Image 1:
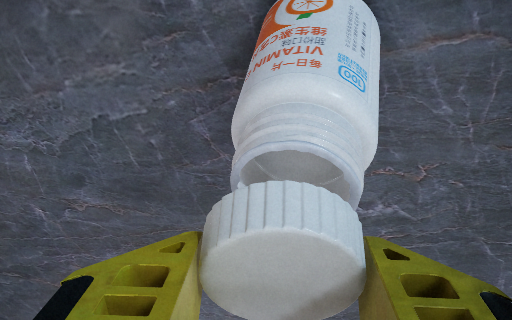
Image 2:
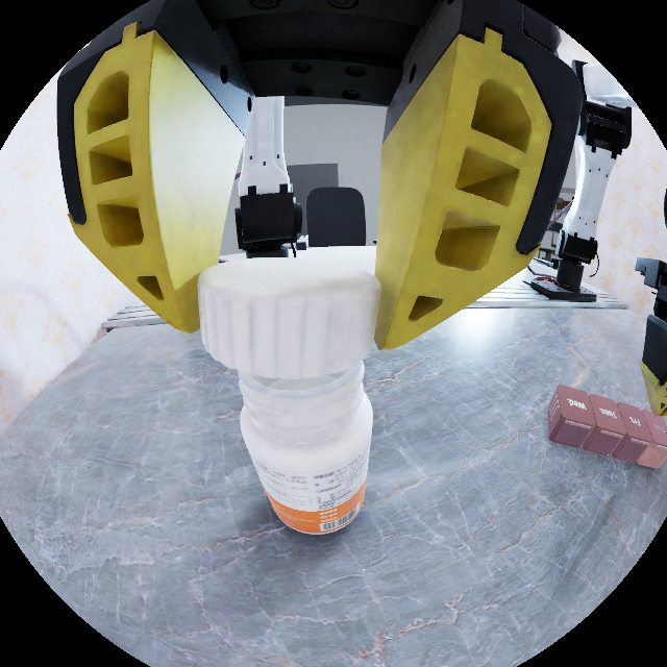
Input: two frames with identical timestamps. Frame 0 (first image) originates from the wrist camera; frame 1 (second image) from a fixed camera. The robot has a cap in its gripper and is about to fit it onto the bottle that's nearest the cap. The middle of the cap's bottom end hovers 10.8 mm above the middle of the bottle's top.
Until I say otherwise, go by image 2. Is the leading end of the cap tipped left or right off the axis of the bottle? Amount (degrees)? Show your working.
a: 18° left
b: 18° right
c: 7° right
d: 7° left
Leading end at (287, 330)
10 mm back along its center line: (289, 290)
If it were straight, that would be at (283, 291)
The difference has a component of 5.5 px right
At about 4.31 px/mm, that's 5.5 / 4.31 = 1.3 mm
Its back end leans asin(1.3 / 10) = 7° that way, so its leading end points left
Answer: d
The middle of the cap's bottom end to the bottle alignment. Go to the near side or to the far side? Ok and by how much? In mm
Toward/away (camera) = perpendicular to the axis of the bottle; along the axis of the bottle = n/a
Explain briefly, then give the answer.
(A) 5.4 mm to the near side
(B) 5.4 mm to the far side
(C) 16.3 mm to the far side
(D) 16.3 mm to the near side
Image 2: leading end at (287, 330), bottle at (299, 355)
Image 1: leading end at (282, 235), bottle at (293, 191)
Let g be the gap along the axis, d the offset away from image 2's camera, and s the offset to the right in image 2
s ≈ -2.2 mm
In image 2 it looks 6.5 mm out along the axis: 0.86 g + 0.51 d + 0.01 s = 6.5
In image 1 it looks 11.8 mm out along the axis: 0.74 g - 0.65 d - 0.14 s = 11.8
Solving: g = 10.8 mm, d = -5.4 mm
Answer: B
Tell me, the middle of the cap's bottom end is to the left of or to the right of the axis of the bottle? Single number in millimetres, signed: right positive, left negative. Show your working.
Leading end at (287, 330), bottle at (299, 355)
Gap along the axis ≈ 10.8 mm
Pushed straight on, it lands at (292, 366)
Its miss has a component of 8.1 px left
Scale that way ≈ 3.64 px/mm
Offset = 8.1 / 3.64 = 2.2 mm
Answer: -2.2
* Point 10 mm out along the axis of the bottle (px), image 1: (289, 220)
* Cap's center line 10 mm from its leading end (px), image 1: (282, 266)
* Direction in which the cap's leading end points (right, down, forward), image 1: [0.05, -0.69, 0.73]
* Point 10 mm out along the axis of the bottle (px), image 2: (295, 323)
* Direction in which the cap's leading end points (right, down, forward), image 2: [-0.10, 0.90, 0.41]
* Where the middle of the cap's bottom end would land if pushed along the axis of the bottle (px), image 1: (287, 204)
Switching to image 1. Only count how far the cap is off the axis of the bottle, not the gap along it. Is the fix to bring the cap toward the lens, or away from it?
Toward the lens, 5.7 mm.
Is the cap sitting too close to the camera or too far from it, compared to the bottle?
Too far
